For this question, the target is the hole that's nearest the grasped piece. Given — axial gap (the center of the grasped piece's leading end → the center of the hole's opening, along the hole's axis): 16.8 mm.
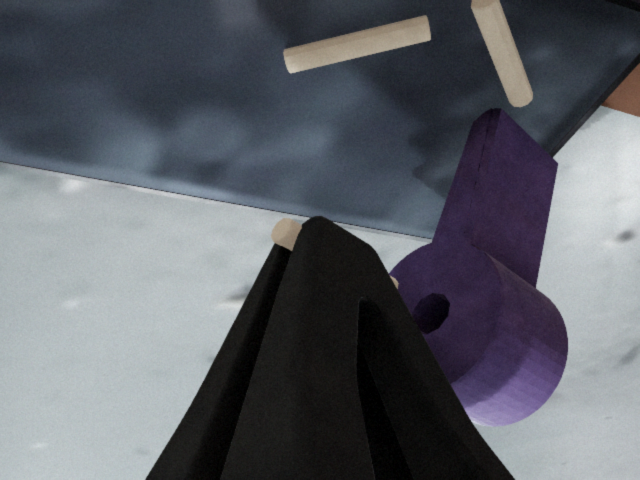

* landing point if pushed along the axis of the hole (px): (443,320)
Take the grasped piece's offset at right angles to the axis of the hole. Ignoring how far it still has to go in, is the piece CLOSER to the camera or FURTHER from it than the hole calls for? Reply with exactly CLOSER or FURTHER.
CLOSER
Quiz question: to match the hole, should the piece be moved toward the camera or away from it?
Away from it
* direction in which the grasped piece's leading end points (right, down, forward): [0.68, 0.39, 0.62]
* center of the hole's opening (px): (429,313)
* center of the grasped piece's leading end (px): (388,289)
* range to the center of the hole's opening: 14.5 cm
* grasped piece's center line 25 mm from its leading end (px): (286,232)
